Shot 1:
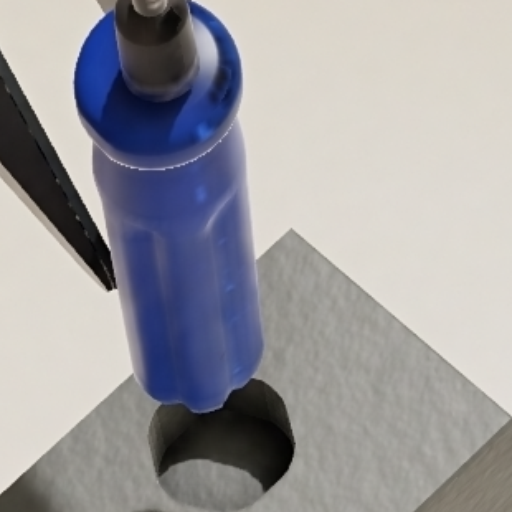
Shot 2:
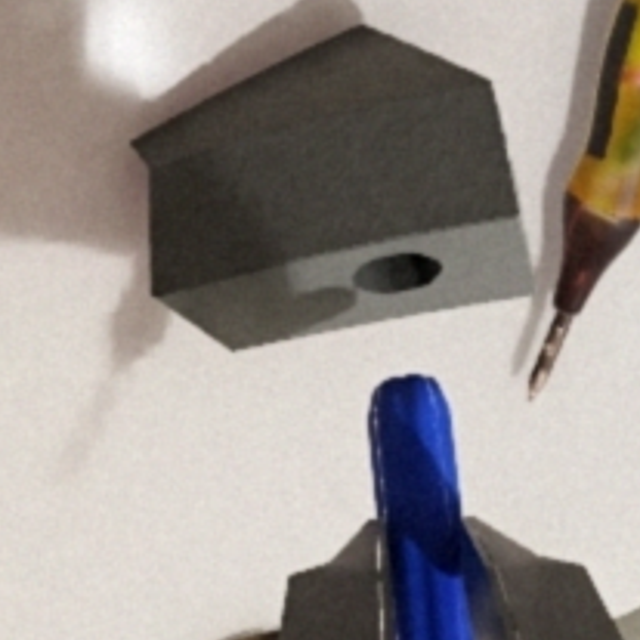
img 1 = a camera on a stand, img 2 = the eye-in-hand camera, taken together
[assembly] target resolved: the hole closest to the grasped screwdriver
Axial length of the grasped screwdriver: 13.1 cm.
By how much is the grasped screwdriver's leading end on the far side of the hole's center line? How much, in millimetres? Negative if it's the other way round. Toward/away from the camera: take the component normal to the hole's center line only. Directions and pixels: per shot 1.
-0.6
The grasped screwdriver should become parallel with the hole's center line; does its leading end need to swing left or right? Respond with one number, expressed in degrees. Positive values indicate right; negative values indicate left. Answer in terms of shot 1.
1.4
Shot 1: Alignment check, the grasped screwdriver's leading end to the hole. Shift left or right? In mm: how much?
0.6 mm right
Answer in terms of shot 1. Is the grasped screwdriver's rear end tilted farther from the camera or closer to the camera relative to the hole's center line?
closer
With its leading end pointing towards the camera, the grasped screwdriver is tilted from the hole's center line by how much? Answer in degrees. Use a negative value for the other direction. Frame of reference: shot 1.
-3.4
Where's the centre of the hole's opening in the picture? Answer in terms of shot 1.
(220, 440)
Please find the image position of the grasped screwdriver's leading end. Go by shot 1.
(198, 365)
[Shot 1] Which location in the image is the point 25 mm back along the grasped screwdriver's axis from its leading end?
(183, 262)
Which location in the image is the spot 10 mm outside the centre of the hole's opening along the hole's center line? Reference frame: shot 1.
(211, 400)
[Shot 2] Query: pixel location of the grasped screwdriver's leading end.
(405, 379)
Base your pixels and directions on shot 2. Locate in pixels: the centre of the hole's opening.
(396, 274)
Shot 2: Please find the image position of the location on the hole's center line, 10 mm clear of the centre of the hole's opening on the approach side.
(403, 326)
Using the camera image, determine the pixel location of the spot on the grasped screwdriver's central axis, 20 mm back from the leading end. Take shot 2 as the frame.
(417, 496)
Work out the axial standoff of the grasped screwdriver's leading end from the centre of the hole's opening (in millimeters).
19.6
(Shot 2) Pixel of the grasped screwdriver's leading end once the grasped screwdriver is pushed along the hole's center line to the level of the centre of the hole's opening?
(392, 275)
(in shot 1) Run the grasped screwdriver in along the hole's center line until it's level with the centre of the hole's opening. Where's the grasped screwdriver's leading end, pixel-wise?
(216, 446)
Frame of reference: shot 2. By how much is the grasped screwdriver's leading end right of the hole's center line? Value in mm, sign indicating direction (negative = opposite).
-0.8
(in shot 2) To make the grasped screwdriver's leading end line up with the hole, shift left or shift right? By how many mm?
0.8 mm right
